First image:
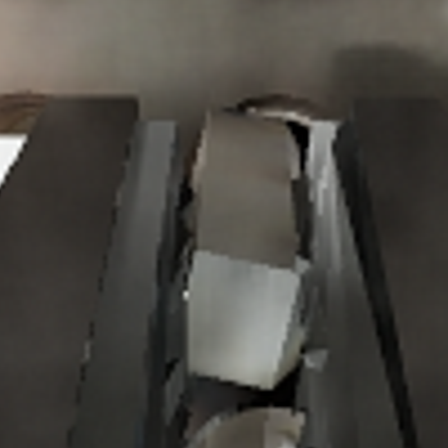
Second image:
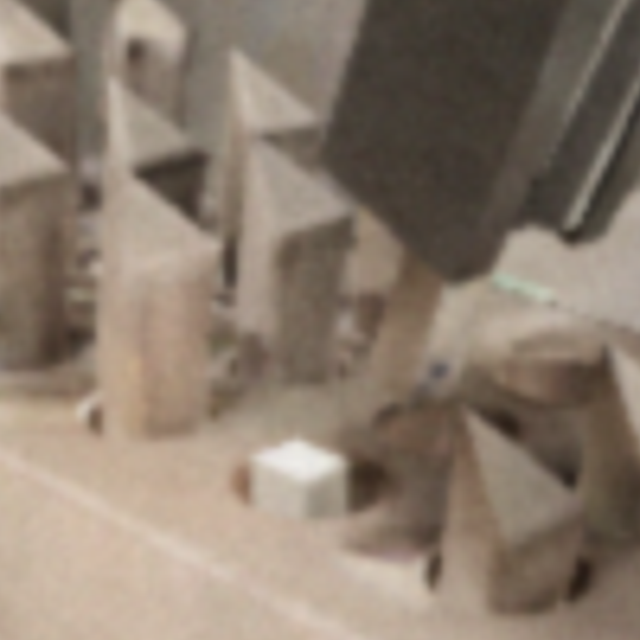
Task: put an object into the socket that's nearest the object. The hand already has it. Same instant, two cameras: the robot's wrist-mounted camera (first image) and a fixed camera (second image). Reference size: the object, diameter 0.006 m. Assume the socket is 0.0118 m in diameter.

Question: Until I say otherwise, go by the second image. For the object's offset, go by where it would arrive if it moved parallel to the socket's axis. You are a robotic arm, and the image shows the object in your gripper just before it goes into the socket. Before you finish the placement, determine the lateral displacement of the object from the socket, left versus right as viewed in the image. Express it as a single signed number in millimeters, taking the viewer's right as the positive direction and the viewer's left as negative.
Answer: -3.1 mm
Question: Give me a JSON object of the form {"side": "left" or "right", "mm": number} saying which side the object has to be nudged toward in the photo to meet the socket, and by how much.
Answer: {"side": "right", "mm": 3.1}
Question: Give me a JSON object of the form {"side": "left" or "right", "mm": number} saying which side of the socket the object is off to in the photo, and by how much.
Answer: {"side": "left", "mm": 3.1}
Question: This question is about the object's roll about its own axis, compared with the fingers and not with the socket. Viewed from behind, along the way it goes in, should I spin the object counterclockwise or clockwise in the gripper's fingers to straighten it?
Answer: counterclockwise
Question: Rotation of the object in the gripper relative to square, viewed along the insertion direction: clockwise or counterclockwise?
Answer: Clockwise
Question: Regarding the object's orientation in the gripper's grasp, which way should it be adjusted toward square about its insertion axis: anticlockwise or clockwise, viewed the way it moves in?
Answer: Anticlockwise
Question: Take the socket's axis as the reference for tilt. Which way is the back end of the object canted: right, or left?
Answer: It's canted right.
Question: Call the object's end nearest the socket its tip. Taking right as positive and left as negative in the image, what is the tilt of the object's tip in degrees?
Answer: -14°
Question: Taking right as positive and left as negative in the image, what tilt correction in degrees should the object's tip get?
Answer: 14°
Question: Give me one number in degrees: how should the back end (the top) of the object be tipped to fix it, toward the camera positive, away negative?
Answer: -10°
